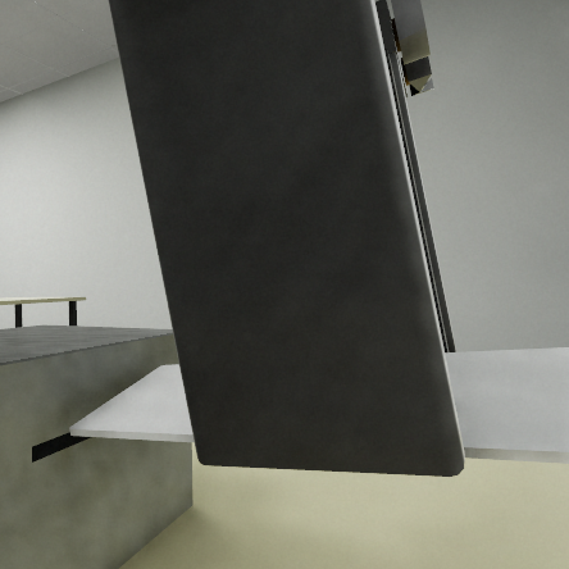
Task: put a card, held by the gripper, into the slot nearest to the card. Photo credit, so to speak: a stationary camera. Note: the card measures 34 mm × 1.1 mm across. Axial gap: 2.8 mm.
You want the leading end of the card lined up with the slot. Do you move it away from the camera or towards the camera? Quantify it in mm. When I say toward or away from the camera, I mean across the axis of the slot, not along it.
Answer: 2 mm towards
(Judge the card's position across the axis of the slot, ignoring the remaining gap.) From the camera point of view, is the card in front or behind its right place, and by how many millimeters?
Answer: Behind, 2 mm
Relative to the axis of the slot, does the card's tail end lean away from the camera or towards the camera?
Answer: Towards
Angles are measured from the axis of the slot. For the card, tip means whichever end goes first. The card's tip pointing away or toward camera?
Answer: away
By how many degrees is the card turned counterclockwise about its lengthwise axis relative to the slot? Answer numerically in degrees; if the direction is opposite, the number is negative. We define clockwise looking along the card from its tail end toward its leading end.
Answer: 10
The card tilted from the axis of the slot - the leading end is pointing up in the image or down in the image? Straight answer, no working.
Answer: Down
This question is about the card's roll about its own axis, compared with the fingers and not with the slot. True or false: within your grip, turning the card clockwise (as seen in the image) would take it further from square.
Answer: False
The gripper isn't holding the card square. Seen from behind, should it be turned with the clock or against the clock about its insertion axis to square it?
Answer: It should be turned with the clock.
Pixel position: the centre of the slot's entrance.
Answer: (97, 428)
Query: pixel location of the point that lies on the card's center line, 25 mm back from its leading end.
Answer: (258, 394)
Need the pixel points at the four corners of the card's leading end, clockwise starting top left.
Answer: (67, 428), (161, 365), (162, 370), (68, 435)
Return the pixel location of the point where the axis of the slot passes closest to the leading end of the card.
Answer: (110, 430)
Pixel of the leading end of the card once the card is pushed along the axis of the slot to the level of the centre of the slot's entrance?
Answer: (109, 393)
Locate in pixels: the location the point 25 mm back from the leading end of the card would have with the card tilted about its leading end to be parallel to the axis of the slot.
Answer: (259, 413)
